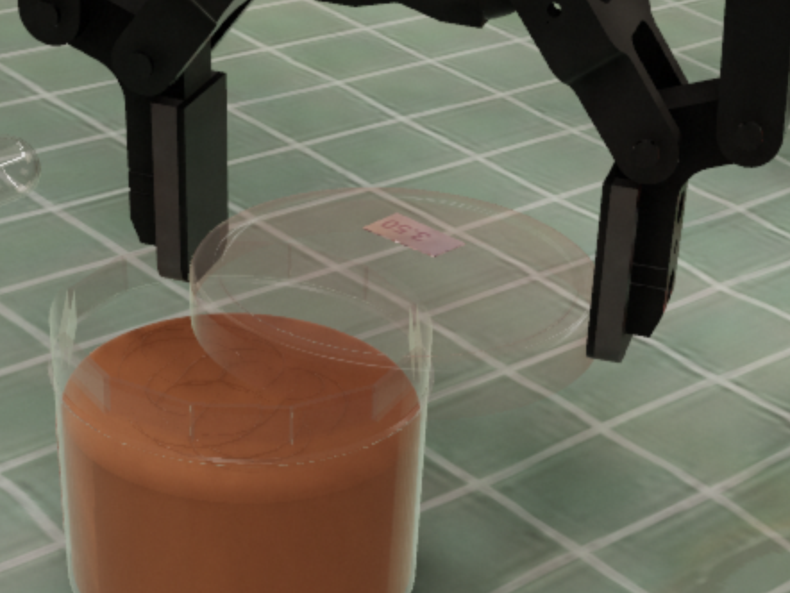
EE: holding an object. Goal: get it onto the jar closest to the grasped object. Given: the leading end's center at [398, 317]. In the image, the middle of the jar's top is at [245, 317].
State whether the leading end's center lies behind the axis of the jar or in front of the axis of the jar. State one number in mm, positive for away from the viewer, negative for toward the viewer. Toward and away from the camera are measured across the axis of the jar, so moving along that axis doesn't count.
-13.2
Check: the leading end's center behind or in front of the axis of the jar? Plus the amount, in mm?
In front, 13.2 mm
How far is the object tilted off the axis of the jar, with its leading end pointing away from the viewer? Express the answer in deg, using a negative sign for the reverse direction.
-0.6
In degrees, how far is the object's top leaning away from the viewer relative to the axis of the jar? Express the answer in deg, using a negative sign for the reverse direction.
0.6
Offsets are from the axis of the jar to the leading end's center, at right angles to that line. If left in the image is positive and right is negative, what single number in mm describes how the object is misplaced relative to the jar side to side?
-31.3 mm
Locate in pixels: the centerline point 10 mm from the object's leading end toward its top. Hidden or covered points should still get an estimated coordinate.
[400, 272]
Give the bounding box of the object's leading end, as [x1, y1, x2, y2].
[190, 230, 600, 420]
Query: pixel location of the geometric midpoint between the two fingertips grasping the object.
[399, 321]
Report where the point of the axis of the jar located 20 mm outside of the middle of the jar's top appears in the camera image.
[245, 229]
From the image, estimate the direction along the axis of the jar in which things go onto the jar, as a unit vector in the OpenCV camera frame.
[-0.12, 0.79, 0.60]
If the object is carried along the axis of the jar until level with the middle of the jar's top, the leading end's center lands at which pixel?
[396, 356]
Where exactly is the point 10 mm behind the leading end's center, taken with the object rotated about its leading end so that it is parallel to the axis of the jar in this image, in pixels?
[401, 272]
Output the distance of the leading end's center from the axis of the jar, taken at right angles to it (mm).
33.9 mm
